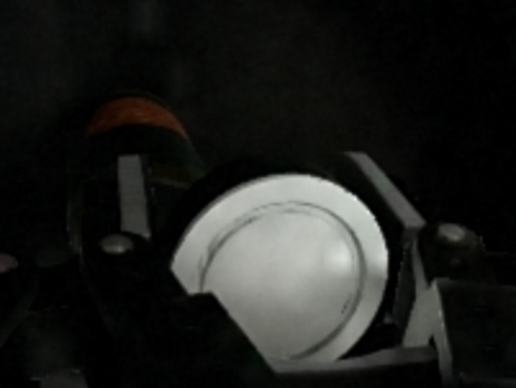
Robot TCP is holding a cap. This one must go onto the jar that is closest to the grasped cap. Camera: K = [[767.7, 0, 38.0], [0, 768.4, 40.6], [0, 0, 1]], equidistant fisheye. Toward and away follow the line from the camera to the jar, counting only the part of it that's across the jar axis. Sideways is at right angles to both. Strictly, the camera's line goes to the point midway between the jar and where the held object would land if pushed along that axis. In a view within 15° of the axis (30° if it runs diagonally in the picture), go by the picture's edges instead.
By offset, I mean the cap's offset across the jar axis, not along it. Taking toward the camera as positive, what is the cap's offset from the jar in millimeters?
7 mm
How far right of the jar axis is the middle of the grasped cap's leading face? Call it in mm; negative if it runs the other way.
21
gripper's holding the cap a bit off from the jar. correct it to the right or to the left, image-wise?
to the left
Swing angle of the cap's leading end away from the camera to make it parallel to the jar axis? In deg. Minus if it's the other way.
-3
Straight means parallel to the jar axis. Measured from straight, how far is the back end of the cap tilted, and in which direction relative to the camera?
3°, toward the camera
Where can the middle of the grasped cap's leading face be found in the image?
[261, 255]
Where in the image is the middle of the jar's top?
[153, 248]
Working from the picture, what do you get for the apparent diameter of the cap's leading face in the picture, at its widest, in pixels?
210
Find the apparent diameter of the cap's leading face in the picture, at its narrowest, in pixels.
185
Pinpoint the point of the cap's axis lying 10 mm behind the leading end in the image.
[274, 276]
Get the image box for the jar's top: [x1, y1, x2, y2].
[76, 177, 228, 315]
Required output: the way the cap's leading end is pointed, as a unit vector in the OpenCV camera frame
[0.05, -0.11, 0.99]
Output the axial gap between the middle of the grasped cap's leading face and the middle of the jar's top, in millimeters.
36
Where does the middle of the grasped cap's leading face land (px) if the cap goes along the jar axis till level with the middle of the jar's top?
[224, 190]
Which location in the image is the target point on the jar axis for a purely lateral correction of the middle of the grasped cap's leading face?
[172, 325]
